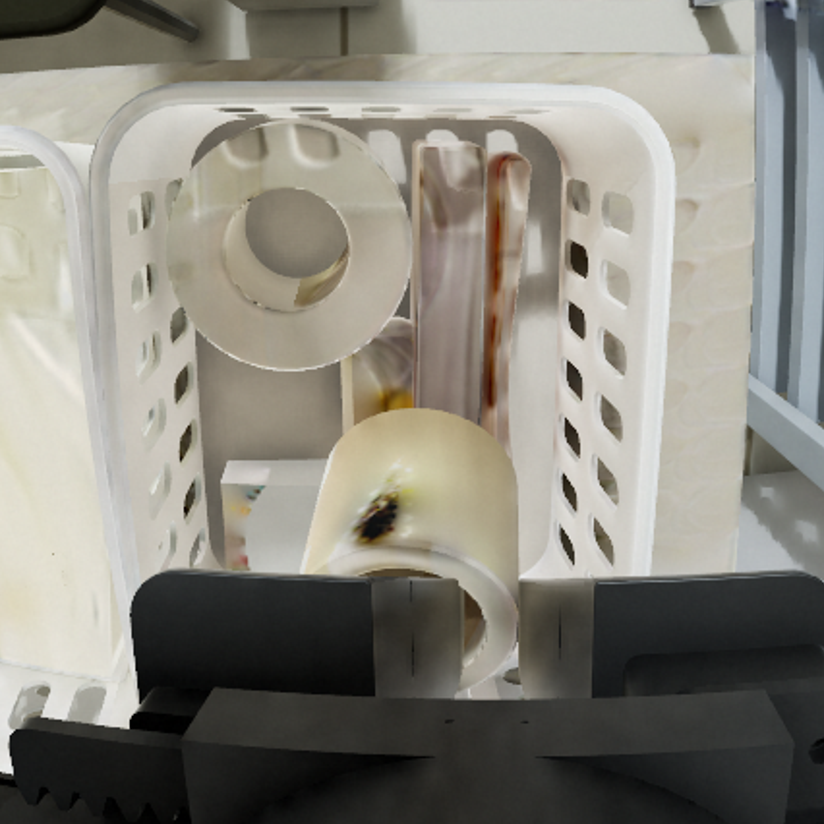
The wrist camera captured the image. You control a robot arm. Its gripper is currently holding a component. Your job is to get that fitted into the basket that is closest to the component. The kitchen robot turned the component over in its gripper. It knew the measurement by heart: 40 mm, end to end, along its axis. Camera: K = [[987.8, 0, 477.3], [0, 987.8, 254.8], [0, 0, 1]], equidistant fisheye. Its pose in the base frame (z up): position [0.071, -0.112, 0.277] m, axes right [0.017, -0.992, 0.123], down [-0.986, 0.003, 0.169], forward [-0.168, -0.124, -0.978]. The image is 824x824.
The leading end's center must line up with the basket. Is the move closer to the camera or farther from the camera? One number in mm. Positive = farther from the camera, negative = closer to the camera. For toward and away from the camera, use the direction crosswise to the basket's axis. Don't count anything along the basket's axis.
-2.1

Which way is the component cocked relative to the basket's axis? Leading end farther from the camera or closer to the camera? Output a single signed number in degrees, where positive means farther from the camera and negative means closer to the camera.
-14

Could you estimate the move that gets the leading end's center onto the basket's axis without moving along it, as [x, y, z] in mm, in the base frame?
[1.3, 6.7, 0.0]

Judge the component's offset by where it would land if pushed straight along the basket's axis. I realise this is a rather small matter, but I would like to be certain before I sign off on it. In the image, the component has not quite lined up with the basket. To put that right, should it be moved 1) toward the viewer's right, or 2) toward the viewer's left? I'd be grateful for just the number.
2

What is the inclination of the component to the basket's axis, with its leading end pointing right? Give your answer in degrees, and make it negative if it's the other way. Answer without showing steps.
9

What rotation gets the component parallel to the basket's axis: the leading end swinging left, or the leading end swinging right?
Left

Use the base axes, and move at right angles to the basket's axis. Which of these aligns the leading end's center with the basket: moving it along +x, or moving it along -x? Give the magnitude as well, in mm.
+x, 1.3 mm
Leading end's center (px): (420, 488)
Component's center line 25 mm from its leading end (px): (411, 570)
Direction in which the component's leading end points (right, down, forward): [0.02, -0.41, 0.91]
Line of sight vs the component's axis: 38°
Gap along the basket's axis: 10.8 mm
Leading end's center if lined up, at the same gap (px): (387, 483)
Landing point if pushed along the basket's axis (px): (417, 469)
